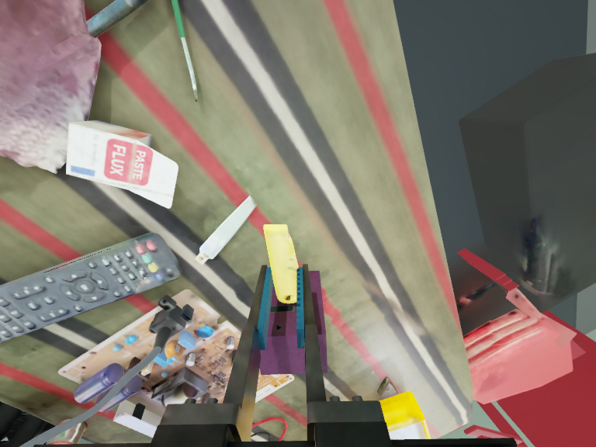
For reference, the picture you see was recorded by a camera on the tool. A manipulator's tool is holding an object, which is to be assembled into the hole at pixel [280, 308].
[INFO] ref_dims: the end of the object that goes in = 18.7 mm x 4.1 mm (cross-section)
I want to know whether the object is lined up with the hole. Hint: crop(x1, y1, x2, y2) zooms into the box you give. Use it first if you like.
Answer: crop(220, 230, 350, 360)
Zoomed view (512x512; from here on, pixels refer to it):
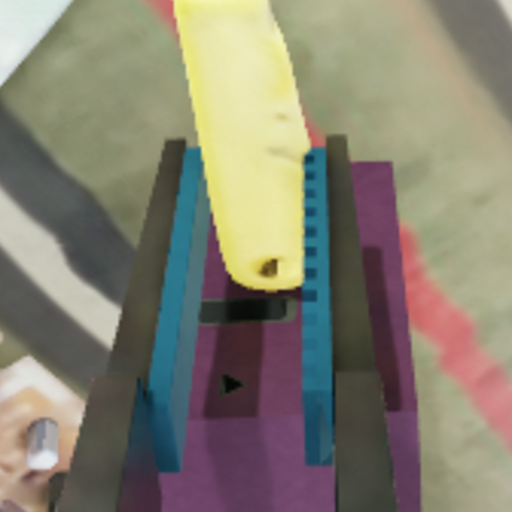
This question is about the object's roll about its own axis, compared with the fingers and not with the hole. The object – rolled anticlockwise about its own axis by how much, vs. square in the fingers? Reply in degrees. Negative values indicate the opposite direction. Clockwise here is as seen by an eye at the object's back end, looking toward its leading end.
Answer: 1
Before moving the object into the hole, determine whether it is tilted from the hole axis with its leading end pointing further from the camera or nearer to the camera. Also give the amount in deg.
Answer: Further, 20°
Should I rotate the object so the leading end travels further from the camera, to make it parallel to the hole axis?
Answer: No
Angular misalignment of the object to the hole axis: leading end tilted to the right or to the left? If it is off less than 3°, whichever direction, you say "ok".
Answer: ok
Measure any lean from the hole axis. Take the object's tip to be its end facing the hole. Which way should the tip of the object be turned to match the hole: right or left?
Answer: Left
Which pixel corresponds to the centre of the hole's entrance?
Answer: [237, 310]
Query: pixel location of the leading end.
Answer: [276, 283]
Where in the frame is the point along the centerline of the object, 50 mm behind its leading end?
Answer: [251, 144]
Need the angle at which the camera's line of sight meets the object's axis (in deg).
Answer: 27°
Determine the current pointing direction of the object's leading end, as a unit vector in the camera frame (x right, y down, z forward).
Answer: [0.06, 0.69, 0.72]
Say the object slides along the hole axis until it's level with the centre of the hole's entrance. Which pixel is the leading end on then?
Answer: [278, 306]
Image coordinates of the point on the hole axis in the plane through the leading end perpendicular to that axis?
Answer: [233, 287]
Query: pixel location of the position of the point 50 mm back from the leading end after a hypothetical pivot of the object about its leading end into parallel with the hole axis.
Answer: [251, 75]
